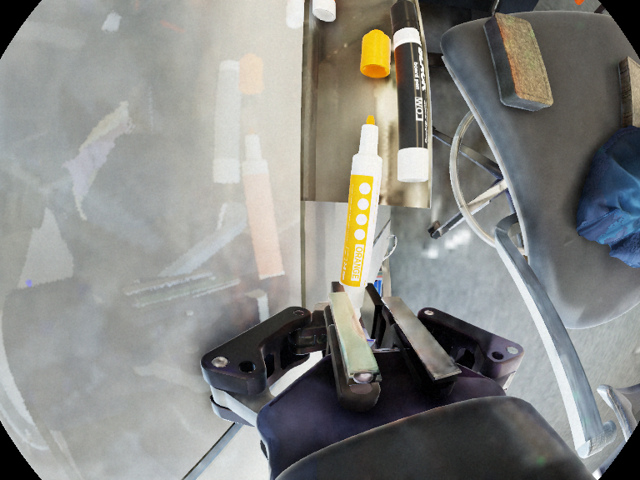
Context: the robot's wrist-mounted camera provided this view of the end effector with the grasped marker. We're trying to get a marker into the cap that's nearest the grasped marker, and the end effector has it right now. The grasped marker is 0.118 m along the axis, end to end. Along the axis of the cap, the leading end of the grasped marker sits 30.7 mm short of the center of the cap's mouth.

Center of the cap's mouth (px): [375, 71]
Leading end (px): [370, 115]
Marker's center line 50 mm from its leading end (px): [363, 200]
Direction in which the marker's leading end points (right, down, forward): [0.08, -0.97, -0.23]
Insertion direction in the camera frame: [0.10, -0.98, -0.16]
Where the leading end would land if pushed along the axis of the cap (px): [373, 71]
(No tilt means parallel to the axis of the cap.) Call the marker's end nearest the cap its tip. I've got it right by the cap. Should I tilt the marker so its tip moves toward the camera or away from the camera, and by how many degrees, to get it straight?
Tip away from the camera, 4°
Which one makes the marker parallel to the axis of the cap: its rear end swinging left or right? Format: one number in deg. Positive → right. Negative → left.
0
